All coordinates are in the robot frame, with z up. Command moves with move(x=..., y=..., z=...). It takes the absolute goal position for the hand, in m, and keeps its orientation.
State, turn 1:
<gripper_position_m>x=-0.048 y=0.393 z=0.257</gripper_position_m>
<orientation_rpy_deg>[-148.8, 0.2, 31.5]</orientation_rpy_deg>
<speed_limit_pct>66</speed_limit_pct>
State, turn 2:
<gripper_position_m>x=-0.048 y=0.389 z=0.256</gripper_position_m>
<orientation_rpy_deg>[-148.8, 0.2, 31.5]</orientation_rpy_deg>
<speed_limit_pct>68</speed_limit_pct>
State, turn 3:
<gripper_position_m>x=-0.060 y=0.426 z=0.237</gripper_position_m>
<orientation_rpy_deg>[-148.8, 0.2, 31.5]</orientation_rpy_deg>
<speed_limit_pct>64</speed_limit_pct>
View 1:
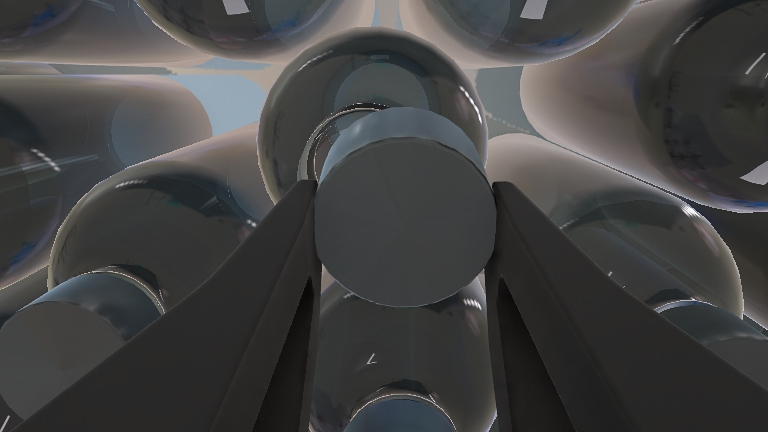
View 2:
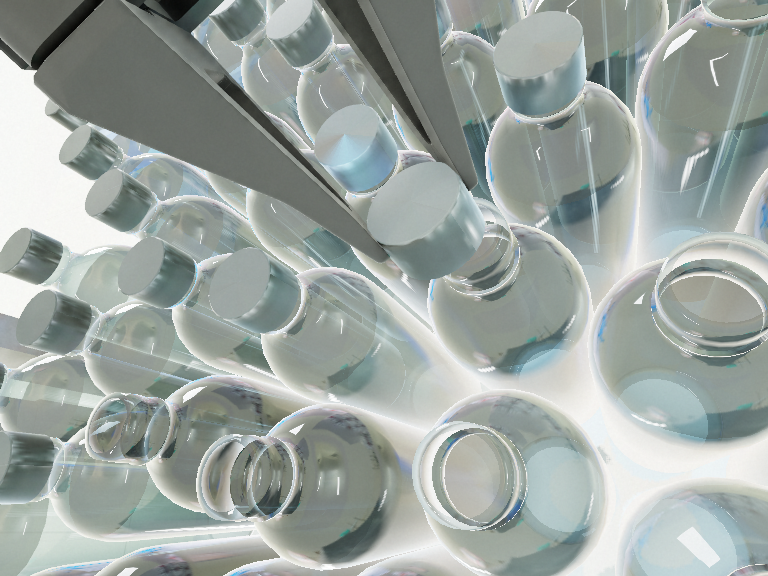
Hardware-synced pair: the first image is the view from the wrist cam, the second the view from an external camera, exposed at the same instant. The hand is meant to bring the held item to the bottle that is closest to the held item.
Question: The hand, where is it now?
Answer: x=-0.060 y=0.426 z=0.237

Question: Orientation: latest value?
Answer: [-148.8, 0.2, 31.5]

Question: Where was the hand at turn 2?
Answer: x=-0.048 y=0.389 z=0.256

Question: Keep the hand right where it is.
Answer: move(x=-0.060, y=0.426, z=0.237)

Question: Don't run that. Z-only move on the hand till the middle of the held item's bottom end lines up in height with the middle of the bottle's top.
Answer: move(x=-0.060, y=0.426, z=0.231)
